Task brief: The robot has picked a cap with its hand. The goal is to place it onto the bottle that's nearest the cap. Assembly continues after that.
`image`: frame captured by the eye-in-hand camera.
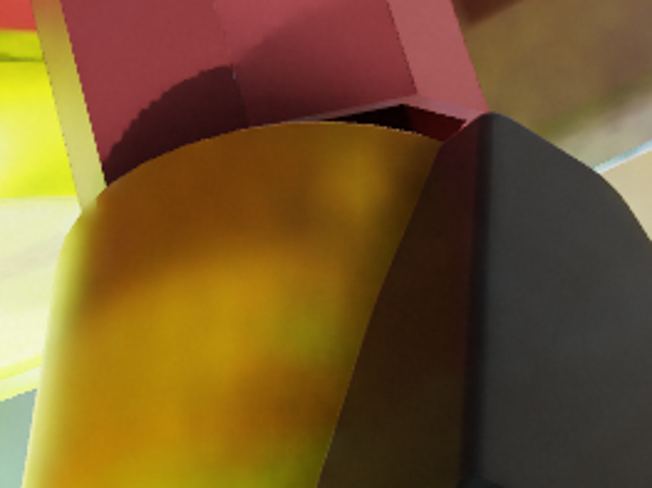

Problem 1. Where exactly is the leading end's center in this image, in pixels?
(323, 274)
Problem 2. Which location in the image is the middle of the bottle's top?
(287, 178)
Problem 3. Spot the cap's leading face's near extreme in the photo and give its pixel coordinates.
(308, 103)
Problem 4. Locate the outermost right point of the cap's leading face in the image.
(580, 250)
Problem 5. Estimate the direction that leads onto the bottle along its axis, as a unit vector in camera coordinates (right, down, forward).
[-0.27, -0.90, 0.34]
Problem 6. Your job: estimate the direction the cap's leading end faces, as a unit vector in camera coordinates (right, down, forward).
[0.03, -0.70, 0.71]
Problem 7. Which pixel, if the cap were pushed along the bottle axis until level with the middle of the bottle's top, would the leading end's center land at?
(290, 163)
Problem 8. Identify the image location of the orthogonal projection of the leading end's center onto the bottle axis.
(318, 286)
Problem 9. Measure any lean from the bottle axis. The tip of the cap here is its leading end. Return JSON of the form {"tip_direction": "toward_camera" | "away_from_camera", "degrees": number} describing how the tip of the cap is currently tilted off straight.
{"tip_direction": "away_from_camera", "degrees": 27}
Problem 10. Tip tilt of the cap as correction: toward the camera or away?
As correction, the tip should be tilted 27° toward the camera.
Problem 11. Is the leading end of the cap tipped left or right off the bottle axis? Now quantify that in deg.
14° right
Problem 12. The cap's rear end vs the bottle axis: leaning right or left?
Left
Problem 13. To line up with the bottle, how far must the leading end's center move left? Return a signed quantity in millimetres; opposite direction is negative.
0.5
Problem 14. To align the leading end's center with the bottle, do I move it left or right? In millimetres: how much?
0.5 mm left
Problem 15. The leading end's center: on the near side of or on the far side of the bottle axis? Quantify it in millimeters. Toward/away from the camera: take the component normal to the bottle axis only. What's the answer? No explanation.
3.6 mm to the near side
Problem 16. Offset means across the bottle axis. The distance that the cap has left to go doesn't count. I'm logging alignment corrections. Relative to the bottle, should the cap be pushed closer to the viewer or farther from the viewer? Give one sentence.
It should be pushed farther from the viewer.
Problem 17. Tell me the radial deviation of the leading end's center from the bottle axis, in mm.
3.7
